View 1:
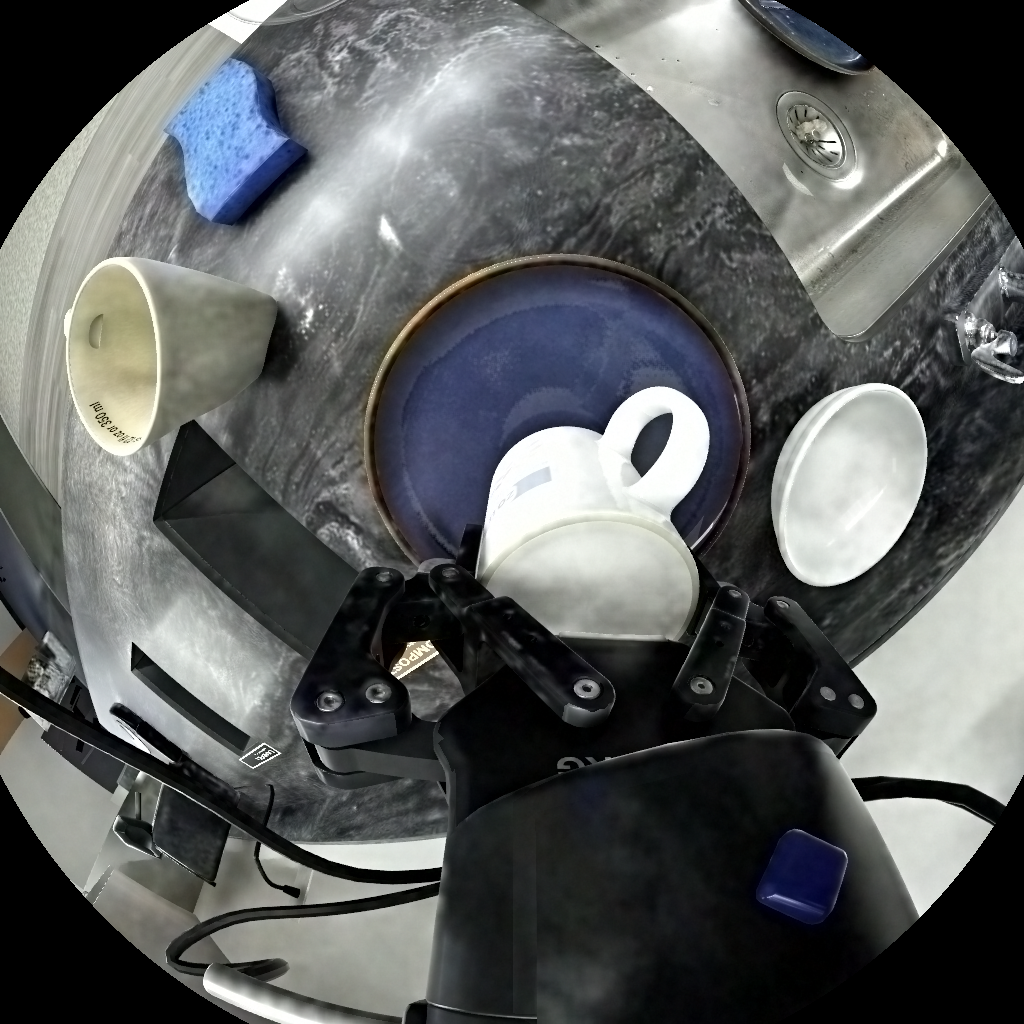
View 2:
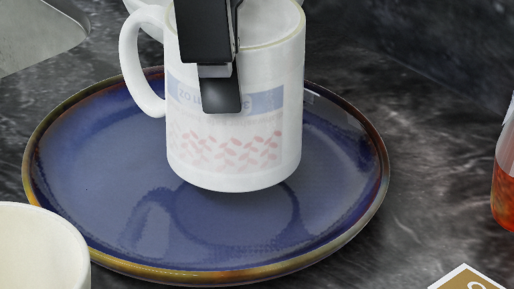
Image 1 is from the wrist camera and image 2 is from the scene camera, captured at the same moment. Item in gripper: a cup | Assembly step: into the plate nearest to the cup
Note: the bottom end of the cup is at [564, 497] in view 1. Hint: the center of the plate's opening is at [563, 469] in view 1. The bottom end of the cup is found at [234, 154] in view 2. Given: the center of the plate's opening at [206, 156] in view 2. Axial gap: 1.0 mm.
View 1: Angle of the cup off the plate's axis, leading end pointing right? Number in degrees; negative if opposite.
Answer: -1
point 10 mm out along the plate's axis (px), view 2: [206, 142]
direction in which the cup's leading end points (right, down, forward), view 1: [0.02, -0.46, 0.89]
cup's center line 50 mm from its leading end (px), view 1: [575, 546]
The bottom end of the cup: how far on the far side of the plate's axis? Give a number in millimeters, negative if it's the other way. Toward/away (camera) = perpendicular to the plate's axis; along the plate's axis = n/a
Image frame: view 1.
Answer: 16.2
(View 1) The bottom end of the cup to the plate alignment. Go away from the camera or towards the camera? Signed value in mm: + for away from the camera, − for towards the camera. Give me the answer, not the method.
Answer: -16.2
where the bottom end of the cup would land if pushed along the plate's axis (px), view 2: [234, 155]
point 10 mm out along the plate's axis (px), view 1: [565, 476]
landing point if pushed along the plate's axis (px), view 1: [564, 496]
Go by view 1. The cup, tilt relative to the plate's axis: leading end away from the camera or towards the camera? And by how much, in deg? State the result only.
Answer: 0 degrees
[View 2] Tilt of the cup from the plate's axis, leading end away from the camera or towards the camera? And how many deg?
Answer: towards, 1 degree
